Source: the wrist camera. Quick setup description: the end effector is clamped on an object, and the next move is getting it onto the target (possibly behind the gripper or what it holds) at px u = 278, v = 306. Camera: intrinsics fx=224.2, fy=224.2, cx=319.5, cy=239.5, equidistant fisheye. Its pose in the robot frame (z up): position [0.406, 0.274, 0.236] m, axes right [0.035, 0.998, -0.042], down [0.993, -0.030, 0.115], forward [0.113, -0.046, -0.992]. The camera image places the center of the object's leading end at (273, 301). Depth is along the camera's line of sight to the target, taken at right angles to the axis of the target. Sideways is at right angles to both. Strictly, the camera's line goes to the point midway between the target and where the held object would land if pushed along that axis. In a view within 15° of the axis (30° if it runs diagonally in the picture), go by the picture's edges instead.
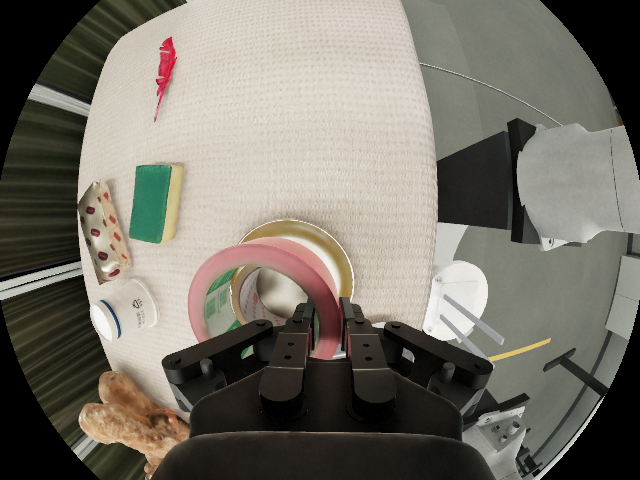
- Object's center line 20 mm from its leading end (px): (266, 311)
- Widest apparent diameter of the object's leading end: 125 px
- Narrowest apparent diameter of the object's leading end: 113 px
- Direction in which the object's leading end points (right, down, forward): [0.03, -0.10, 0.99]
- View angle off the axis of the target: 27 degrees
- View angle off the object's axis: 25 degrees
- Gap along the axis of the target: 19 mm
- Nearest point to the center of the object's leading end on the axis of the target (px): (273, 315)
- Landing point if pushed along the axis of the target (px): (278, 292)

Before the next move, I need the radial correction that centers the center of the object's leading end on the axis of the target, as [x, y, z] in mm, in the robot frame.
[12.9, -0.9, 0.0]

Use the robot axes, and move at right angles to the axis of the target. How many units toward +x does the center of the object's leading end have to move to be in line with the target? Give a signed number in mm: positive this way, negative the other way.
13

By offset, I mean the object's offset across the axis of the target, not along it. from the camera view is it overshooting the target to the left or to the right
to the left

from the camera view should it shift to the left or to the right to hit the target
to the right

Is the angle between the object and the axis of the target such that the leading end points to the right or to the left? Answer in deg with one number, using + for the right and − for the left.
0

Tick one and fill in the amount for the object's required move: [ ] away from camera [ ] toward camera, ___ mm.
Away from camera, 11 mm

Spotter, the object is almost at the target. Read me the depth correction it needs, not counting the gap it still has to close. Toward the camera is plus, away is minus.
-11 mm

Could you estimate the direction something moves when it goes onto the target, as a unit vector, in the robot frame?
[0.00, 0.00, -1.00]
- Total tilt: 1 degree
